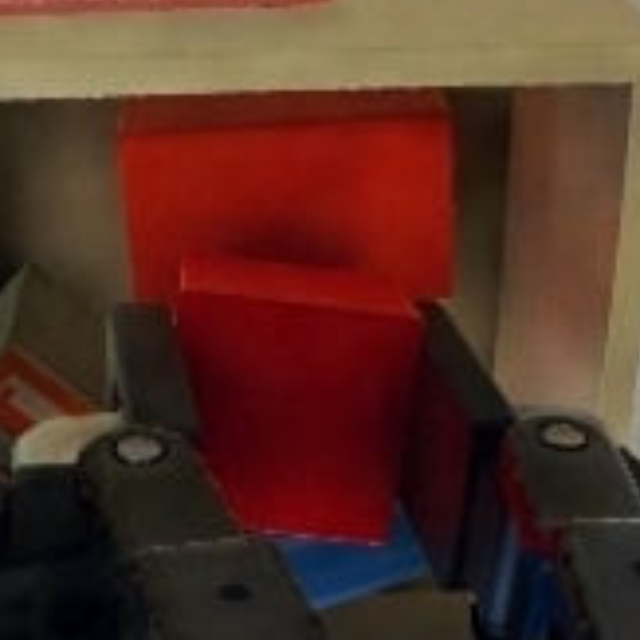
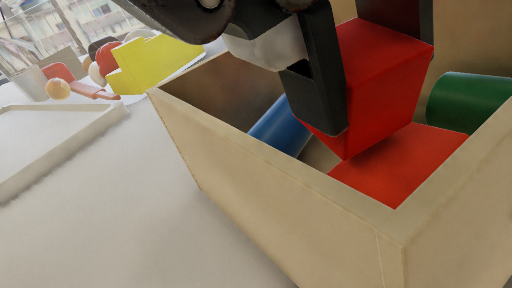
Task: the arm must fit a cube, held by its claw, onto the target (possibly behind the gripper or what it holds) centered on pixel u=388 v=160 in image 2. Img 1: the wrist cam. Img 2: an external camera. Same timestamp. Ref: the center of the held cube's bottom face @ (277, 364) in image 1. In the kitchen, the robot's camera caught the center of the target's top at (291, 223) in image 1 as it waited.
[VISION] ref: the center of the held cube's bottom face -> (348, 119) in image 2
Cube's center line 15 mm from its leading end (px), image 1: (282, 392)
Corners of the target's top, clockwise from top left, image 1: (114, 140), (454, 113), (455, 302), (135, 326)
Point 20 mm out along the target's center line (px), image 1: (300, 287)
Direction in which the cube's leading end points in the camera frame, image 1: [0.12, -0.12, 0.98]
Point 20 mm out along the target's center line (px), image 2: (383, 108)
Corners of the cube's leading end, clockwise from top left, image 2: (291, 115), (352, 84), (412, 123), (343, 163)
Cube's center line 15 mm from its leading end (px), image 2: (352, 85)
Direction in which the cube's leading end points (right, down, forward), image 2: [0.13, 0.69, 0.72]
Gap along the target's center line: 10.1 mm
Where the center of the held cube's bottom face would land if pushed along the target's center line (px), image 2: (352, 141)
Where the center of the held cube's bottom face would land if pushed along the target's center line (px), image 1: (274, 329)
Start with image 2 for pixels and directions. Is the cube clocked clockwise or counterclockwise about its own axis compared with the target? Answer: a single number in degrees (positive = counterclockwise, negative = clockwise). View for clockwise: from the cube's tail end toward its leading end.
-11.6
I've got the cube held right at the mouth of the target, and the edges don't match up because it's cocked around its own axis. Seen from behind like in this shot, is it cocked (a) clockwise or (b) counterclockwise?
a
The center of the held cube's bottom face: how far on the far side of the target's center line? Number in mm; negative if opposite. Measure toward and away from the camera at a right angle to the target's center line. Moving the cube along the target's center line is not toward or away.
13.2
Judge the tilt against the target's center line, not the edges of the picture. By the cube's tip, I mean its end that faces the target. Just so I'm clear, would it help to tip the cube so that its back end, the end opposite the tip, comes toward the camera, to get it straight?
No
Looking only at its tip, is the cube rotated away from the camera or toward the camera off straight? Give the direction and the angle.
Away from the camera, 10.6°
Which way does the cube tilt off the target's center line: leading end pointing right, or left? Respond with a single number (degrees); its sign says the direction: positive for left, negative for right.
12.1
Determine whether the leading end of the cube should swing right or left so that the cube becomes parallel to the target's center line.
Right
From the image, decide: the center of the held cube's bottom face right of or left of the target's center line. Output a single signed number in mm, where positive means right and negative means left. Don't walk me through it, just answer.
-11.0
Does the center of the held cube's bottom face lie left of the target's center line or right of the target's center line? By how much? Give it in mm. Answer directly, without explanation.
Left, 11.0 mm
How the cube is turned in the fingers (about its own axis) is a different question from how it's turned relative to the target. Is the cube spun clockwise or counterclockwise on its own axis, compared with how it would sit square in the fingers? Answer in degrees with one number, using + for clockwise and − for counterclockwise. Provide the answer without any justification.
5.8
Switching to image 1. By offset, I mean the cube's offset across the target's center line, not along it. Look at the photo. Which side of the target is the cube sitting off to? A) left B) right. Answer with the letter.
A
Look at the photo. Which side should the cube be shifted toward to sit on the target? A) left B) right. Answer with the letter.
B
